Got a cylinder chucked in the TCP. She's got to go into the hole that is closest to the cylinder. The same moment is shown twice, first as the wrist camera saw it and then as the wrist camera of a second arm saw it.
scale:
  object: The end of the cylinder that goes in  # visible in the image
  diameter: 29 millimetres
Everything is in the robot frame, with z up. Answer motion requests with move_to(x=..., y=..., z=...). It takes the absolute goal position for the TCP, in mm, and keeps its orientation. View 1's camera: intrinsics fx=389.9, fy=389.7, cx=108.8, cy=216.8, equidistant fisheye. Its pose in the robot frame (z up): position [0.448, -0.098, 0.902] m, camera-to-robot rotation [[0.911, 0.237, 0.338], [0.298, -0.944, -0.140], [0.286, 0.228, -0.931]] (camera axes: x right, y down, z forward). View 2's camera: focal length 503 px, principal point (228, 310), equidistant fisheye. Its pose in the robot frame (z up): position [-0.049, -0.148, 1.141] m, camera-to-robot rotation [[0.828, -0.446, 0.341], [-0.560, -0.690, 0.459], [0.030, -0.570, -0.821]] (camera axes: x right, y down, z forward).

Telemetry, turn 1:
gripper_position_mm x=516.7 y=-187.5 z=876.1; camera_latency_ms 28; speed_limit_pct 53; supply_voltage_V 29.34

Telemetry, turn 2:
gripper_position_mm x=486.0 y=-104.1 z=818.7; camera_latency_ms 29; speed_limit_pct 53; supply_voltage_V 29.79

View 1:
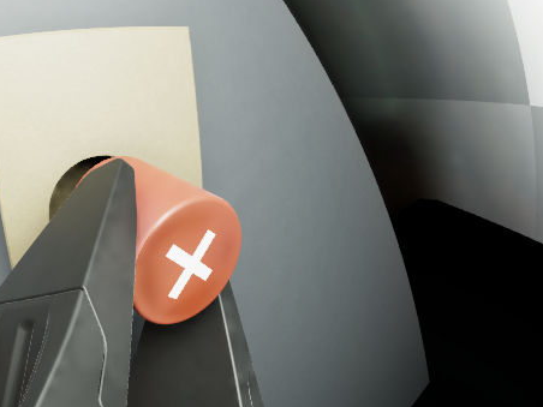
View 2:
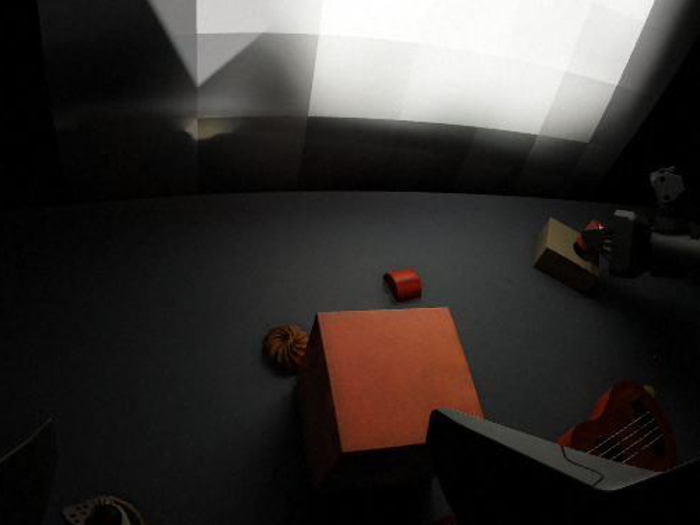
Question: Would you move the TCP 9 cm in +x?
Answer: move_to(x=576.0, y=-104.1, z=818.7)

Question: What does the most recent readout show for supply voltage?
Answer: 29.79 V
